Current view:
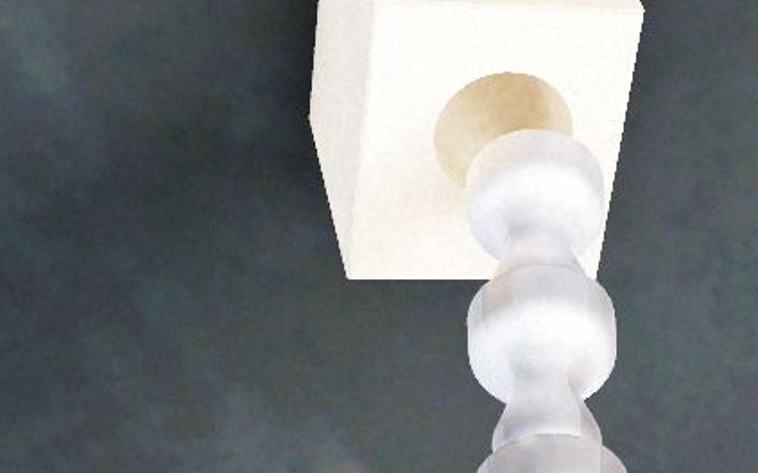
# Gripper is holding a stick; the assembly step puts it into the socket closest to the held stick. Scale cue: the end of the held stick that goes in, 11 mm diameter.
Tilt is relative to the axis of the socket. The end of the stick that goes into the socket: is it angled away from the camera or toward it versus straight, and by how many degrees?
Toward the camera, 4°
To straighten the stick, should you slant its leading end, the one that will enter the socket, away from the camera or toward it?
away
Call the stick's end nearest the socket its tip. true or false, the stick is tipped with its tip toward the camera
true
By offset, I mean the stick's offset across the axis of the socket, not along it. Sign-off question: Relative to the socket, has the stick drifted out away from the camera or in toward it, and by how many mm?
In toward the camera, 1 mm
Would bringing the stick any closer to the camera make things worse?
Yes
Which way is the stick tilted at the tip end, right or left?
Right
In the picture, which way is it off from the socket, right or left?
right
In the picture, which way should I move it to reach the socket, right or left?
left
